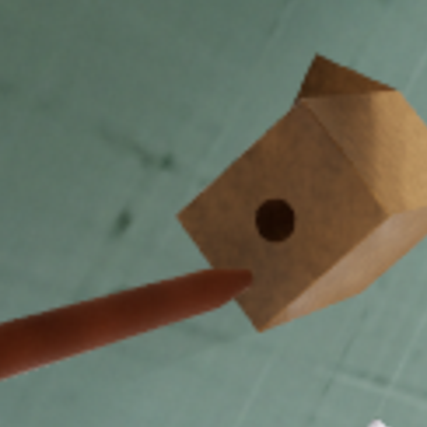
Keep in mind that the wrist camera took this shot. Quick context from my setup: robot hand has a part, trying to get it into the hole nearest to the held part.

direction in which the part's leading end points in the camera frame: [0.36, 0.05, 0.93]
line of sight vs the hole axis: 26°
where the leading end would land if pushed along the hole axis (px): (272, 270)
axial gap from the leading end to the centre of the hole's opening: 11 mm

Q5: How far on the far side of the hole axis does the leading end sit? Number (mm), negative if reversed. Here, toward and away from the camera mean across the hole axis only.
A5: 3

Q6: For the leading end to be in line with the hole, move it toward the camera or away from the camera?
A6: toward
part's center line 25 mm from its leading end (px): (171, 301)
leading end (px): (244, 279)
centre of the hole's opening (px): (275, 220)
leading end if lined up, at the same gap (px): (247, 227)

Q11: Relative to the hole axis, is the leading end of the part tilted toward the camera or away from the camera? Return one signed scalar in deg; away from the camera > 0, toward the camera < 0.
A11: 1
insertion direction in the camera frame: [0.37, 0.05, 0.93]
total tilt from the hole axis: 1°
